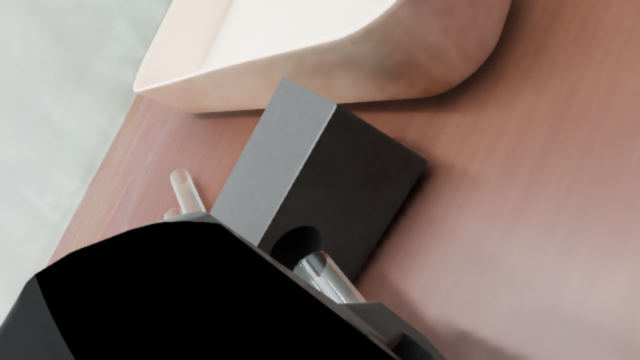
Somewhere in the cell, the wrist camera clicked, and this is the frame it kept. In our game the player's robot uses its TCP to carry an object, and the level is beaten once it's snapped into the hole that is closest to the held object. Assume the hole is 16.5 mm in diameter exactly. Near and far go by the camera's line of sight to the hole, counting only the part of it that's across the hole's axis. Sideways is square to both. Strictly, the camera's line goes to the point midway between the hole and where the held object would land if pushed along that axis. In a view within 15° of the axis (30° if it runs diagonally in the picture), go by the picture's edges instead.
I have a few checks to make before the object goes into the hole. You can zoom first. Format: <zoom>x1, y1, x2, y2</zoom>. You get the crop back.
<zoom>250, 200, 370, 320</zoom>
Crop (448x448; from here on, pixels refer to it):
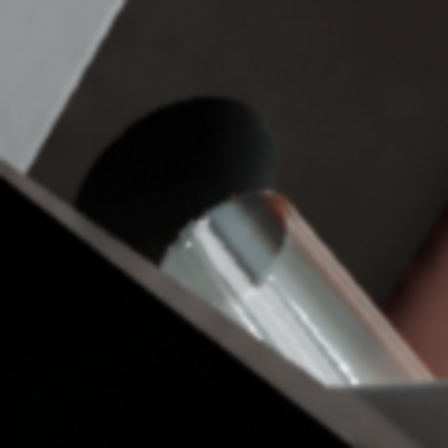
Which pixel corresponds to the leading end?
(225, 252)
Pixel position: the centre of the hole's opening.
(179, 195)
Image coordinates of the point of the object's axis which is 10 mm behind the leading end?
(300, 349)
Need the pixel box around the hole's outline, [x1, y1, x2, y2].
[72, 97, 278, 289]
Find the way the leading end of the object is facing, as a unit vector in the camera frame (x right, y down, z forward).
[-0.53, -0.51, 0.67]
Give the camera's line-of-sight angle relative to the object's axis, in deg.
56
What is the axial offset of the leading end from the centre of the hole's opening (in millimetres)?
2
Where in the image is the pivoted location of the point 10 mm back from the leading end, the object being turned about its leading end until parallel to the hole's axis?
(291, 340)
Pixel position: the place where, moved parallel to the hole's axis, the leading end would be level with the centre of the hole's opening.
(212, 235)
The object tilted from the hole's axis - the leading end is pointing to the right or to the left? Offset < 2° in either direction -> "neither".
neither
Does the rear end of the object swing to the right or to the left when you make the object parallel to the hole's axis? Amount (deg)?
0°
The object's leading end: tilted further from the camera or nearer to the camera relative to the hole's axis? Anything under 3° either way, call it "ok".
nearer
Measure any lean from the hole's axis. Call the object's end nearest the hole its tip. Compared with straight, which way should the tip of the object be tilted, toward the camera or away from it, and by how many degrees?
Away from the camera, 9°
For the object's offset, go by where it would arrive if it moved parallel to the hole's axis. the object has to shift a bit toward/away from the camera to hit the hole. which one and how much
toward, 5 mm
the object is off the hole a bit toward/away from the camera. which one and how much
away, 5 mm
